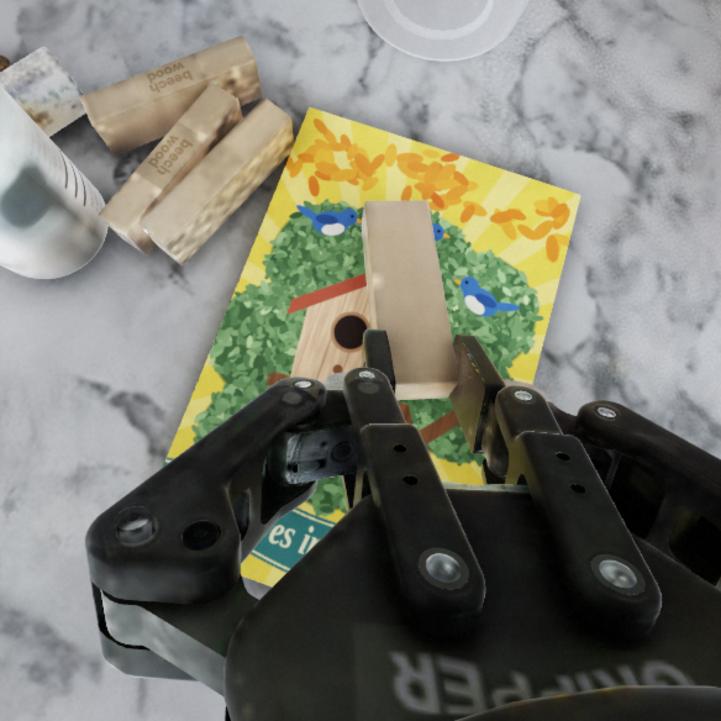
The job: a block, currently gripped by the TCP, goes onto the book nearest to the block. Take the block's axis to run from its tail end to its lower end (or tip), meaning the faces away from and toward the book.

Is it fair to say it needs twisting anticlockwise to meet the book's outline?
No
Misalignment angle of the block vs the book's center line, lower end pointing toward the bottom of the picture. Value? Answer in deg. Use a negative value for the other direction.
+15
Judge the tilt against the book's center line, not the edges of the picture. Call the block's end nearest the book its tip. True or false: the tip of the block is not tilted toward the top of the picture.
True
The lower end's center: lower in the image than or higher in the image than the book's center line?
higher
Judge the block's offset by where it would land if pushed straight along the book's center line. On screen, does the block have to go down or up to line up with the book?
Down
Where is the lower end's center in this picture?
(400, 304)
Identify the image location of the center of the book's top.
(377, 350)
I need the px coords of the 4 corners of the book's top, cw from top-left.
(309, 105), (582, 194), (462, 658), (132, 537)
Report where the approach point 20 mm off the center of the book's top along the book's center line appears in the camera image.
(382, 341)
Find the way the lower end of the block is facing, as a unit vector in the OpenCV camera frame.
[-0.07, 0.46, 0.89]
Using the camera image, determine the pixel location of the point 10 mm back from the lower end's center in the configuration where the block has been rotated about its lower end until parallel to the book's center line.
(404, 297)
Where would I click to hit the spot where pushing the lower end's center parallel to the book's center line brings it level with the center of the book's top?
(393, 318)
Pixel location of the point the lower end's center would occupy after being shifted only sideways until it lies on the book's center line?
(383, 340)
